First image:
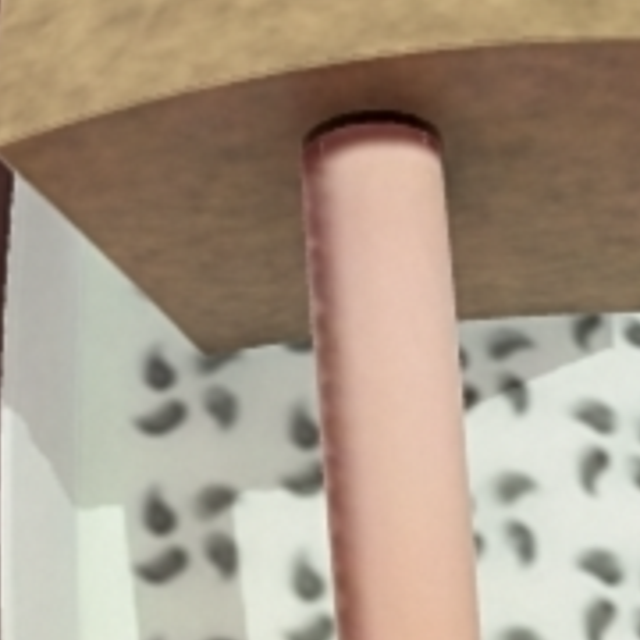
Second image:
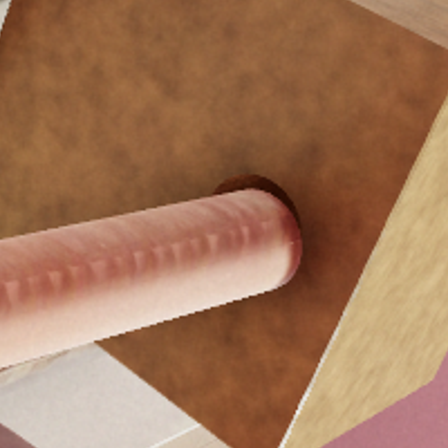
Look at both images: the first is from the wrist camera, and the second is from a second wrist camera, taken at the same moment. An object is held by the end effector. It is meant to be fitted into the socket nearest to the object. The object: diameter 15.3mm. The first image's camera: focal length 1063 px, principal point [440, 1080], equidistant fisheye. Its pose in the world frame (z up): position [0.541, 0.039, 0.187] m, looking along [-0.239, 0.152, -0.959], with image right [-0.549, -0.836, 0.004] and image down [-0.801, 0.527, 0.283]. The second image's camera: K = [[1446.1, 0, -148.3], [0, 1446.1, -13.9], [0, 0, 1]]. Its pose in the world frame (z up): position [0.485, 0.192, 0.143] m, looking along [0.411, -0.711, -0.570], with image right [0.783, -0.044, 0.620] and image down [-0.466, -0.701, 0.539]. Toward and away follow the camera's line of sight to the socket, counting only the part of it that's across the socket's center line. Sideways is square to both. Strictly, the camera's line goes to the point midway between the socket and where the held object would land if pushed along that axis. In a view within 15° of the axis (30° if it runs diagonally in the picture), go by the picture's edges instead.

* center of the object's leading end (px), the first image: [370, 154]
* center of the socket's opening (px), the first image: [371, 147]
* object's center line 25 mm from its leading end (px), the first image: [385, 344]
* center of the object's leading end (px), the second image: [256, 239]
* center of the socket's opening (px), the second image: [252, 226]
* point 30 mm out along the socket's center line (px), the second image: [145, 263]
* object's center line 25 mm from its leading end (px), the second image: [156, 264]
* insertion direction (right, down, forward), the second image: [0.70, -0.05, 0.71]
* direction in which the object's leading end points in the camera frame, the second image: [0.75, -0.02, 0.66]
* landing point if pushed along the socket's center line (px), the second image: [266, 236]
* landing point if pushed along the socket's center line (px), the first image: [369, 136]
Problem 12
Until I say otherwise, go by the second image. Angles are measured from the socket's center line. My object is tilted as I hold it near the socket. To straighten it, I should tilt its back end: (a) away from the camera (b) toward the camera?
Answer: b
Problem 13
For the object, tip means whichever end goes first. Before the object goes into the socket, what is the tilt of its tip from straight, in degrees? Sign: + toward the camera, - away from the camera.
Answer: +3°
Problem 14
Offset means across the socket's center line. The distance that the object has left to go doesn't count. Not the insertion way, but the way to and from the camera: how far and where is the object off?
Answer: 1.6 mm too close to the camera
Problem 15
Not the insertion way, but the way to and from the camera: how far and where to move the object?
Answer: 1.6 mm farther from the camera
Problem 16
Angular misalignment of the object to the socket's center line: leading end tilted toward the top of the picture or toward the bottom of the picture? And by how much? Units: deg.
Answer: 3° down
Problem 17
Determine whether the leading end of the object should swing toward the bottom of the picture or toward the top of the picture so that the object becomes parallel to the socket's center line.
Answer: up
